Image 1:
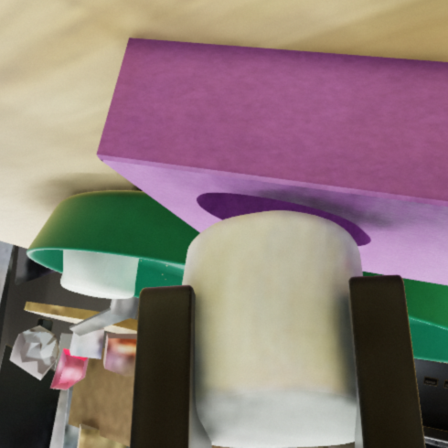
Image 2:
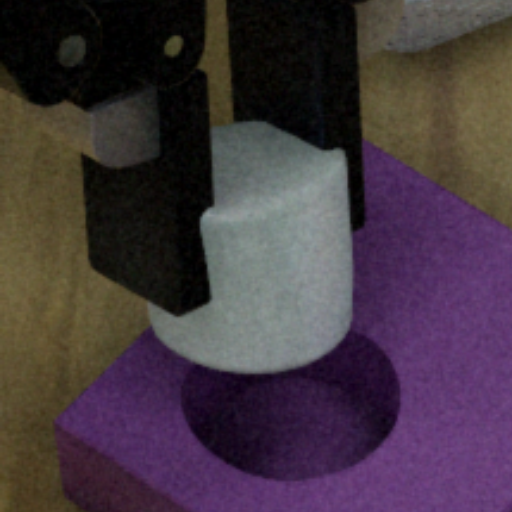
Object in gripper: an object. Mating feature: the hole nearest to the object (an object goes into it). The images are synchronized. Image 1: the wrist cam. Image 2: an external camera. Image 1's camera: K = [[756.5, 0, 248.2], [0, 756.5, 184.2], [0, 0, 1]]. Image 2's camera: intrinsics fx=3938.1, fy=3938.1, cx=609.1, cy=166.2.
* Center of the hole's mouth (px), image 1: (281, 221)
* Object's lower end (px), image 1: (275, 248)
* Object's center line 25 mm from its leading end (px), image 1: (279, 402)
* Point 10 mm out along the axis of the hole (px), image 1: (270, 277)
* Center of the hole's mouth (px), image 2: (290, 397)
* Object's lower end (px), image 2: (253, 332)
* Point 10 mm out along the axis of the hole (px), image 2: (288, 358)
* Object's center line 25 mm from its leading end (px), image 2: (244, 186)
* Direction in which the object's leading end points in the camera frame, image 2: [0.00, 0.87, 0.50]
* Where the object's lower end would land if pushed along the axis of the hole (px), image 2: (255, 357)
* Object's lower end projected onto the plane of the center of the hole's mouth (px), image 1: (283, 210)

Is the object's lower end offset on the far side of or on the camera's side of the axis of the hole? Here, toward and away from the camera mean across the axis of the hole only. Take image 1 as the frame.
Camera's side

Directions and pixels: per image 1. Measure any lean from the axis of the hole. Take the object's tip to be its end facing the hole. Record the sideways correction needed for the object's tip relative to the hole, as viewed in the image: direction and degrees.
Right, 12°

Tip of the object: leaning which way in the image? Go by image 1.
Left

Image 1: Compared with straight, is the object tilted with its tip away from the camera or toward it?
It's tilted with its tip away from the camera.
